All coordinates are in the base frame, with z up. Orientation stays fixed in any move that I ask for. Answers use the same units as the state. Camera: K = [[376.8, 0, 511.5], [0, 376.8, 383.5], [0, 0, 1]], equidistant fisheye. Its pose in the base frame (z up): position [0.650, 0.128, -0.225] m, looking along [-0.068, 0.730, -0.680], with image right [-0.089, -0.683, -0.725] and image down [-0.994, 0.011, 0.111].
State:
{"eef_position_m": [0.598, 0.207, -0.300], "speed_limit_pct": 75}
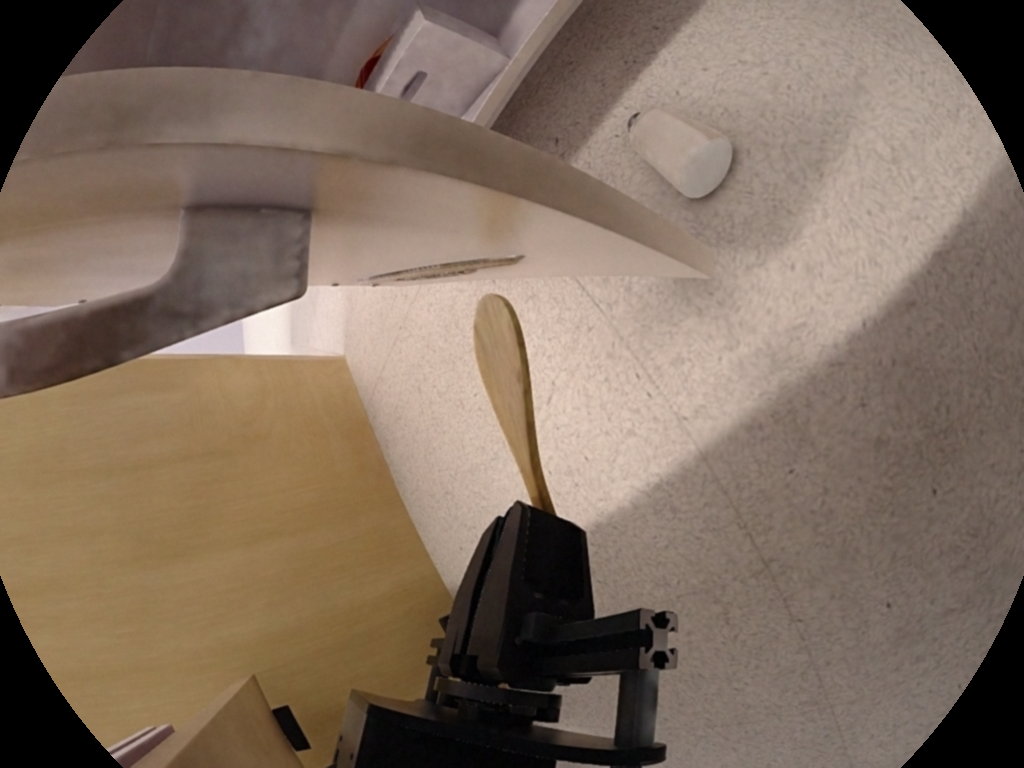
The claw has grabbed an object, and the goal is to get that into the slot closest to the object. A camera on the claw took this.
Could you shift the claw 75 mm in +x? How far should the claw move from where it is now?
[0.075, 0.000, 0.000]
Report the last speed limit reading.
75%
